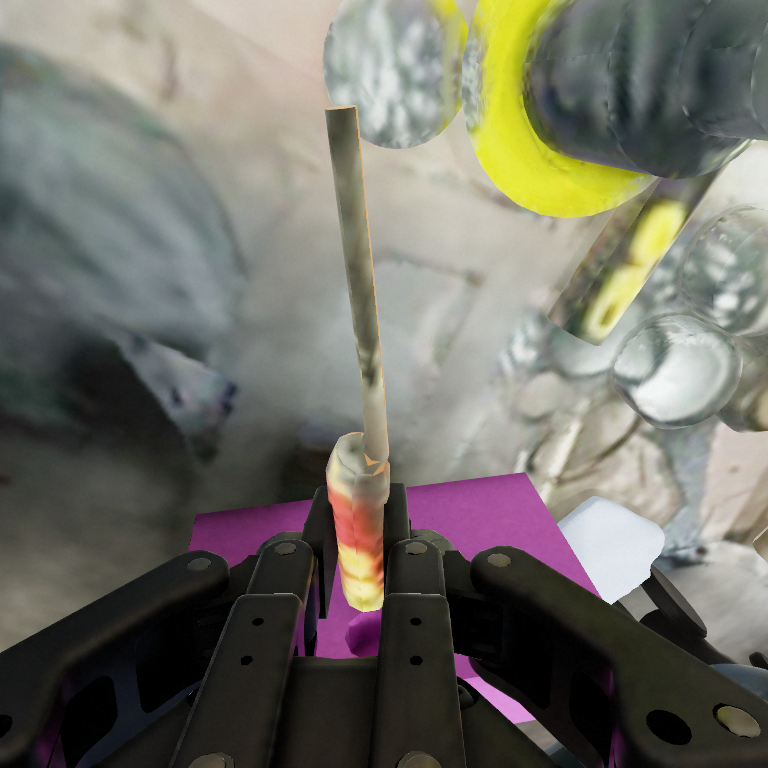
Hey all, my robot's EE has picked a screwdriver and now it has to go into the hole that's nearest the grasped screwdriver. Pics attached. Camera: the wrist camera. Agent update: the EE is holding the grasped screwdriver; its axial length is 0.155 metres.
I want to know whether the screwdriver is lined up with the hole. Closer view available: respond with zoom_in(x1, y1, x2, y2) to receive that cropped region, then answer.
zoom_in(170, 418, 520, 768)
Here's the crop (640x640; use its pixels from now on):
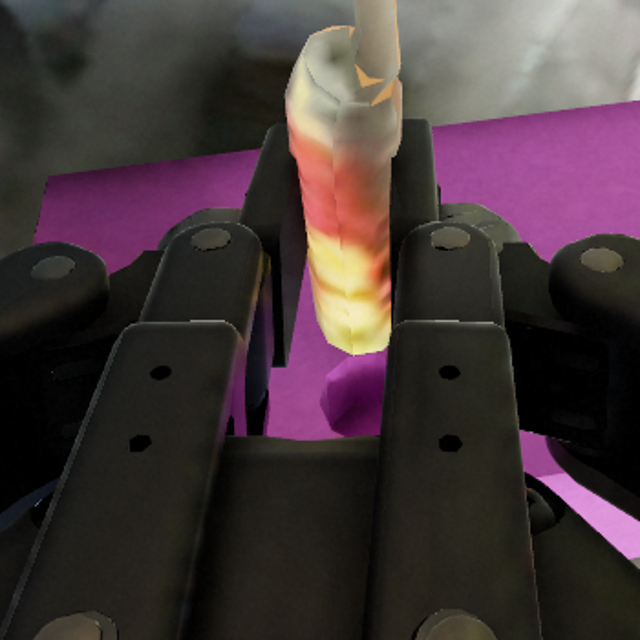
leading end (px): (361, 311)
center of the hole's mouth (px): (366, 396)
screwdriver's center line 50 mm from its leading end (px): (345, 149)
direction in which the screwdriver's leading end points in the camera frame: [0.04, 0.78, 0.62]
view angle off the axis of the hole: 34 degrees
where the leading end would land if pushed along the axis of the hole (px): (367, 386)
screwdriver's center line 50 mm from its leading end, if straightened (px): (347, 117)
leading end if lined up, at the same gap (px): (361, 320)
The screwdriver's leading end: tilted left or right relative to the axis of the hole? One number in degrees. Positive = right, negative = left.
1
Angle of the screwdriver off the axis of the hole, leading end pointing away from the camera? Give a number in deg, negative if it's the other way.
8
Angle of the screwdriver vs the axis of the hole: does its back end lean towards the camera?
yes
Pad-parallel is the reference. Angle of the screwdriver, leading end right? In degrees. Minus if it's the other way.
1
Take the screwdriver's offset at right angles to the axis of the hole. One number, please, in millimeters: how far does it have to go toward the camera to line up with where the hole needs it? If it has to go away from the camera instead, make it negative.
+2.1 mm
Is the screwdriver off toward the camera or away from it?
away
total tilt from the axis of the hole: 8 degrees
